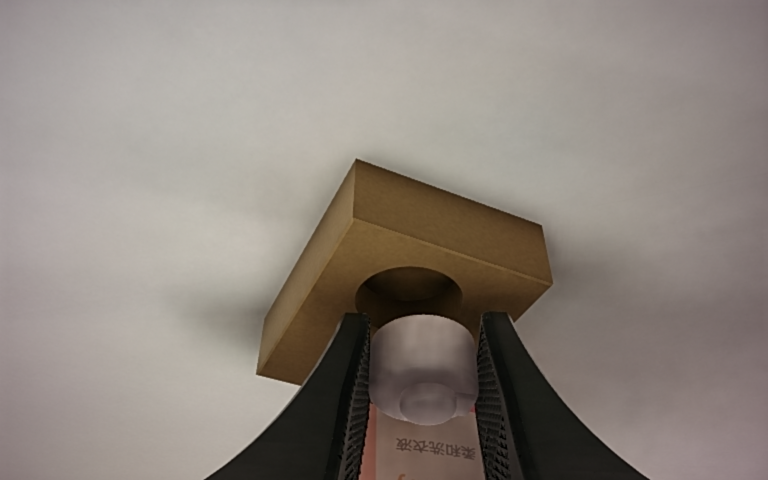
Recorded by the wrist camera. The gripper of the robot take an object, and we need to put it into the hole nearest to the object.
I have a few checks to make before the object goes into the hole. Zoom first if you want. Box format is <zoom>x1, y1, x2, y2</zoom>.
<zoom>280, 210, 510, 440</zoom>
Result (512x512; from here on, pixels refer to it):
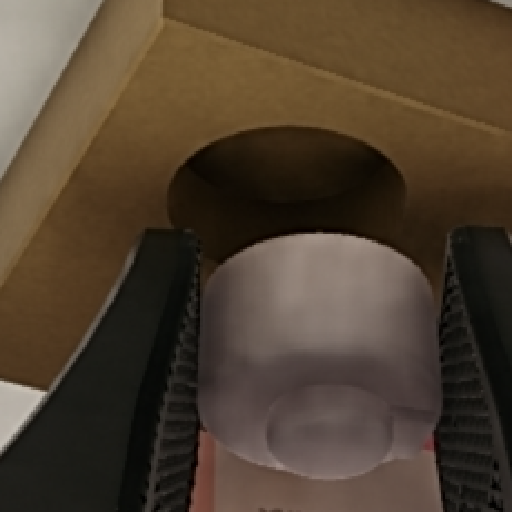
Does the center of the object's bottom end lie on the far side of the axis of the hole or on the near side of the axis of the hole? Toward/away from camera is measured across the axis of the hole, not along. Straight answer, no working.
Far side
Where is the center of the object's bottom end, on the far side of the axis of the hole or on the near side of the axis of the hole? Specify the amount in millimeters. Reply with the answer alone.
4.4 mm to the far side
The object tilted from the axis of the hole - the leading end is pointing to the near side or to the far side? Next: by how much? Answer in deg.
0 degrees
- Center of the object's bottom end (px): [317, 299]
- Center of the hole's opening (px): [287, 205]
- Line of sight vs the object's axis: 55 degrees
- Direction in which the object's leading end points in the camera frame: [0.02, -0.73, 0.69]
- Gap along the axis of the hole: 9.5 mm
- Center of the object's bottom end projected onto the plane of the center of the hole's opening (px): [314, 229]
